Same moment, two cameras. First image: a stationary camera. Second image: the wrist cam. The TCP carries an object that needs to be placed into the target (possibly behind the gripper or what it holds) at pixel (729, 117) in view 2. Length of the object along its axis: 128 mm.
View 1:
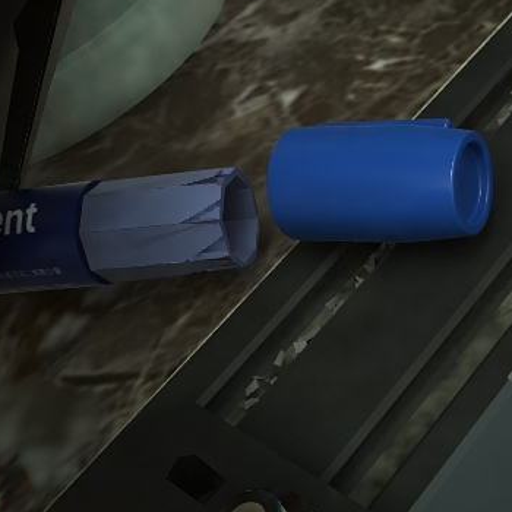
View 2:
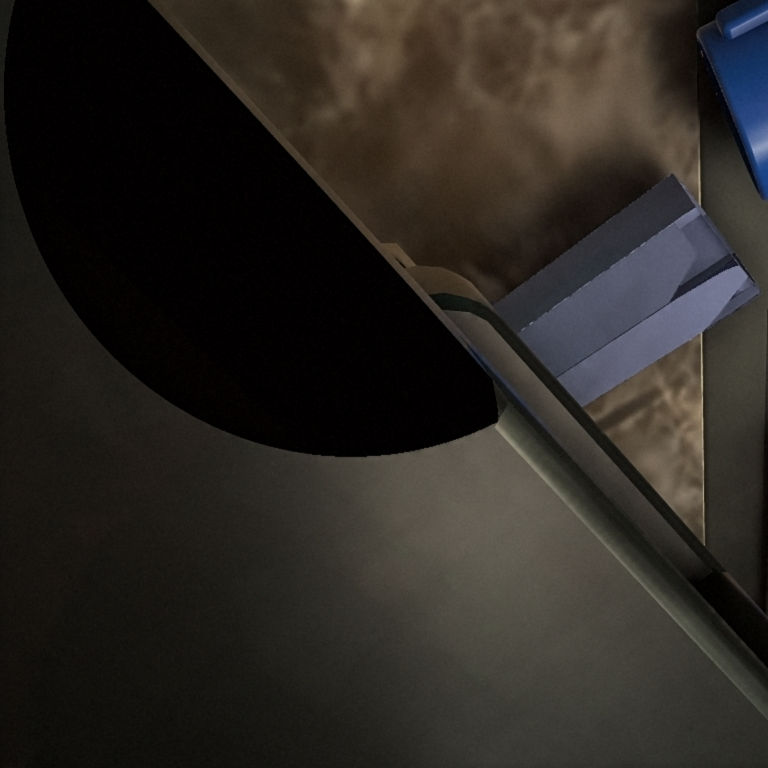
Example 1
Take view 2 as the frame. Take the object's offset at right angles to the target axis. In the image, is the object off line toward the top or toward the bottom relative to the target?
Toward the bottom

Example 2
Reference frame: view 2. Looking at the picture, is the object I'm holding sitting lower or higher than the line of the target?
lower

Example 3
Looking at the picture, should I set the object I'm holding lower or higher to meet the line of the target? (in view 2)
higher

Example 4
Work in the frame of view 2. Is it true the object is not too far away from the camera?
No

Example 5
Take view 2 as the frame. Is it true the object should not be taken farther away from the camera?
Yes

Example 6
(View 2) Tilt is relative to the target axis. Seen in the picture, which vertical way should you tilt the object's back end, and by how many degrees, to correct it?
Up, 13°
